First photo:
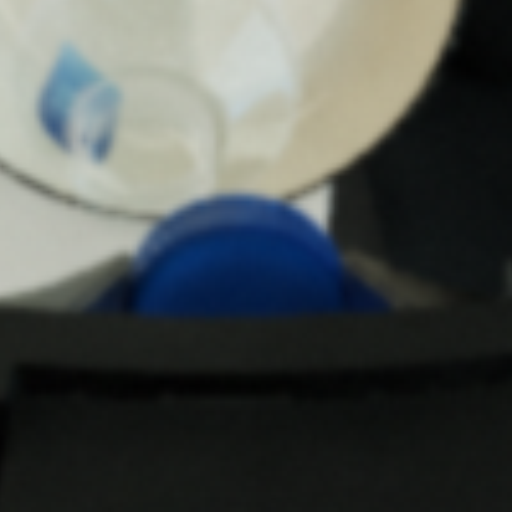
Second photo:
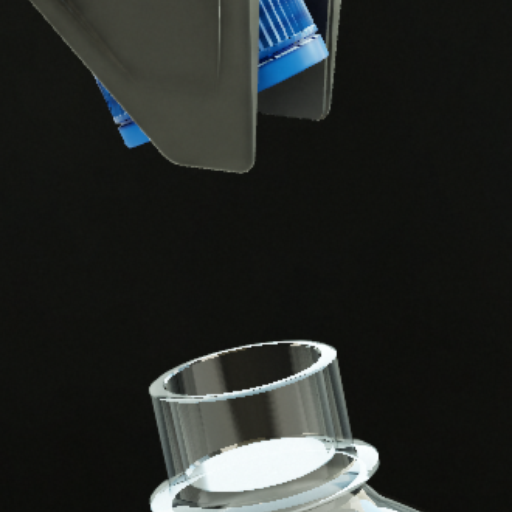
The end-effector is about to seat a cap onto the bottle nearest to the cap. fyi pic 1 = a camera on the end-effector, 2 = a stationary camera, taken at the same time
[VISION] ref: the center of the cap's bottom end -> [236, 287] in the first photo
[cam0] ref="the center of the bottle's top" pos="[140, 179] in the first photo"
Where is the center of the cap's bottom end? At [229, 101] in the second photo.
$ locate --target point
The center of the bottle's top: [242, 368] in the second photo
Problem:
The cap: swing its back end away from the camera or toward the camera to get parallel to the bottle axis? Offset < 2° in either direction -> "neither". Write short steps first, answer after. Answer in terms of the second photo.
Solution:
If it were straight, the cap would be seen about 82° from end-on
It's seen about 88° from end-on
Its back end leans 88 - 82 = 6° away from the camera, so its leading end points toward the camera
Answer: toward
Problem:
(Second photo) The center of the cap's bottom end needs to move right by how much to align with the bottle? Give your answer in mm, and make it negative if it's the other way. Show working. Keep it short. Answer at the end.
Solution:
Leading end at [229, 101], bottle at [242, 368]
Gap along the axis ≈ 35.2 mm
Pushed straight on, it lands at [274, 332]
Its miss has a component of 38.5 px right
Scale that way ≈ 6.99 px/mm
Offset = 38.5 / 6.99 = 5.5 mm
Answer: -5.5
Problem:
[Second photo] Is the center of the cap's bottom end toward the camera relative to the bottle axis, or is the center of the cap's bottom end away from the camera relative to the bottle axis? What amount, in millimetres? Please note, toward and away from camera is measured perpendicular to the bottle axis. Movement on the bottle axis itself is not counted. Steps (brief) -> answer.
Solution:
The second photo: leading end at [229, 101], bottle at [242, 368]
The first photo: leading end at [236, 287], bottle at [140, 179]
Let g be the gap along the axis, d the offset away from the second photo's camera, and s the offset to the right in the second photo
s ≈ 5.5 mm
In the second photo it looks 38.2 mm out along the axis: 0.97 g + 0.26 d = 38.2
In the first photo it looks 16.7 mm across the axis (right is positive): 0.85 d + 0.52 s = 16.7
Solving: g = 35.0 mm, d = 16.3 mm
Answer: 16.3 mm away
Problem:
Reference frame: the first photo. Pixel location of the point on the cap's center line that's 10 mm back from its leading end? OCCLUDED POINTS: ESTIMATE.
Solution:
[236, 311]
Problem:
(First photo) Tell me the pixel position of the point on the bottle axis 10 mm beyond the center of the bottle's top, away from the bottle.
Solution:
[135, 207]
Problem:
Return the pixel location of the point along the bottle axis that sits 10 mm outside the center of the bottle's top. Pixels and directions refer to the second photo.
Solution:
[228, 300]
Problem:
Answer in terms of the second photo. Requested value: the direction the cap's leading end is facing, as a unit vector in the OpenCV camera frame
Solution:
[0.41, 0.90, 0.13]
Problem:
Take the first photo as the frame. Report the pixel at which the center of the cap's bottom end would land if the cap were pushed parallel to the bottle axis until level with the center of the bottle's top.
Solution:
[234, 174]
